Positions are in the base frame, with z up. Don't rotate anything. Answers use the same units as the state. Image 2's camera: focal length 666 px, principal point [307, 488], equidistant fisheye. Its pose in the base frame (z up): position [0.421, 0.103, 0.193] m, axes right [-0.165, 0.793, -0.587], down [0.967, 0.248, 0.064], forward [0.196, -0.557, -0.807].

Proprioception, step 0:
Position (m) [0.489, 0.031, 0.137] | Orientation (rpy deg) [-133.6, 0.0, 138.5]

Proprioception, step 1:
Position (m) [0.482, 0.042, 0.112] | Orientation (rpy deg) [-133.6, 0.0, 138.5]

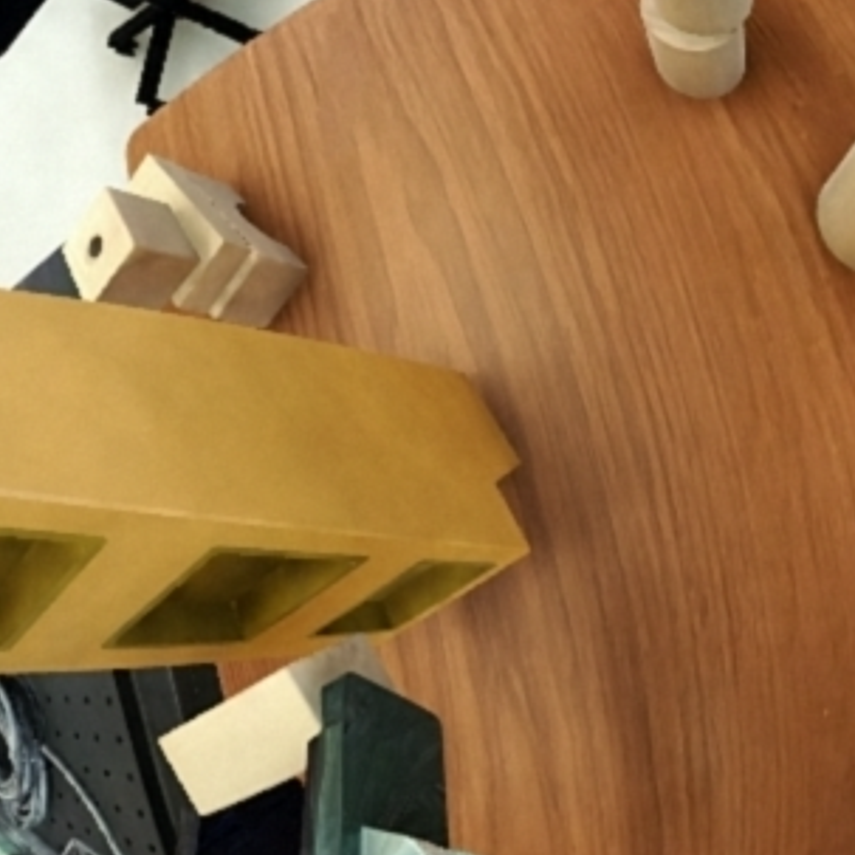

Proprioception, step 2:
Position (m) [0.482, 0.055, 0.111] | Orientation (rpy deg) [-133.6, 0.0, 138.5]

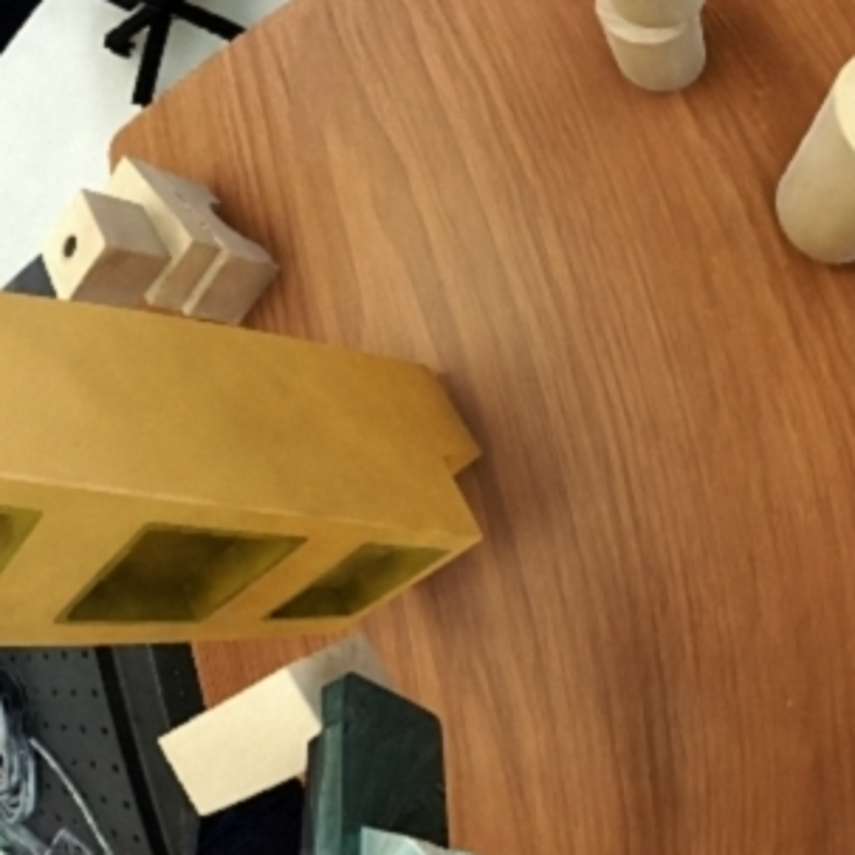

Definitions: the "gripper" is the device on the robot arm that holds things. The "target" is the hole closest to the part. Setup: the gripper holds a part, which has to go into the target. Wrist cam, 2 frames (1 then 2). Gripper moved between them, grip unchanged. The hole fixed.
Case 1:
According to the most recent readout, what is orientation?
[-133.6, 0.0, 138.5]
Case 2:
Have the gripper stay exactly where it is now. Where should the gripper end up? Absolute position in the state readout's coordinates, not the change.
[0.482, 0.055, 0.111]
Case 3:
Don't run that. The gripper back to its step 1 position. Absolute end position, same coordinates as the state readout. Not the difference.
[0.482, 0.042, 0.112]
